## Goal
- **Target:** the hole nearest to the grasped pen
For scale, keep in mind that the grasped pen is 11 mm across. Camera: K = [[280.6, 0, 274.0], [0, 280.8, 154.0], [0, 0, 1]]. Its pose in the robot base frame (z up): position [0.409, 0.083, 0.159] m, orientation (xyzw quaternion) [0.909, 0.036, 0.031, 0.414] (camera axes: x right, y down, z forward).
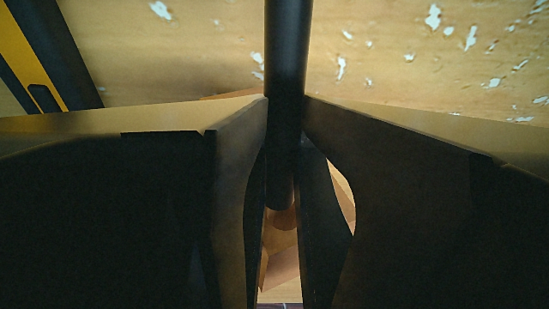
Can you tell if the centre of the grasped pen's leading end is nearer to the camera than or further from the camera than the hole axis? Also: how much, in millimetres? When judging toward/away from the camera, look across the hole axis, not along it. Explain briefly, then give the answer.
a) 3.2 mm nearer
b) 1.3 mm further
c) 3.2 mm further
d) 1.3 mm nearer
Leading end at [278, 201], hole at [284, 214]
Gap along the axis ≈ 5.4 mm
Pushed straight in, it lands at [276, 209]
Its miss has a component of 3.2 px further from the camera
Scale that way ≈ 2.42 px/mm
Offset = 3.2 / 2.42 = 1.3 mm
Answer: b
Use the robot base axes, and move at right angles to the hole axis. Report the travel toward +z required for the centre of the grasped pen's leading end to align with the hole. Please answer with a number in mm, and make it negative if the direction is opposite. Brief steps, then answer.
Move to the right ≈ 3.1 mm, along [0.97, 0.00, 0.22]
Move further from the camera ≈ -1.3 mm, along [0.22, 0.00, -0.97]
z: 3.1 × 0.22 + -1.3 × -0.97 = 1.9 mm
Answer: +1.9
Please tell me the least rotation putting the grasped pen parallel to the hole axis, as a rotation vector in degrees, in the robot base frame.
[13, 0, -3]
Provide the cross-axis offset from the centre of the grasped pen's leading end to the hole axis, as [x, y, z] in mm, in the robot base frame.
[2.8, 0.0, 2.0]
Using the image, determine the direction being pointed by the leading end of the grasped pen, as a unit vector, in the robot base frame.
[0.05, -0.97, 0.23]
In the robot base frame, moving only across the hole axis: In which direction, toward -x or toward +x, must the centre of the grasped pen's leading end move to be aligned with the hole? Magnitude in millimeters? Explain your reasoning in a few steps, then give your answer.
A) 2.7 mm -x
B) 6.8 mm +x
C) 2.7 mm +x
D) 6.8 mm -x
Move to the right ≈ 3.1 mm, along [0.97, 0.00, 0.22]
Move further from the camera ≈ -1.3 mm, along [0.22, 0.00, -0.97]
x: 3.1 × 0.97 + -1.3 × 0.22 = 2.7 mm
Answer: C
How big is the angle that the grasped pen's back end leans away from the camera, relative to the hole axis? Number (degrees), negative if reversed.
+12
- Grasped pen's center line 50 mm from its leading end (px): [285, 57]
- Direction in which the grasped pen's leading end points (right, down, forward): [-0.03, 0.81, 0.59]
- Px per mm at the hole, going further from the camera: 2.4
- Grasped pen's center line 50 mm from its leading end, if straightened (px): [301, 80]
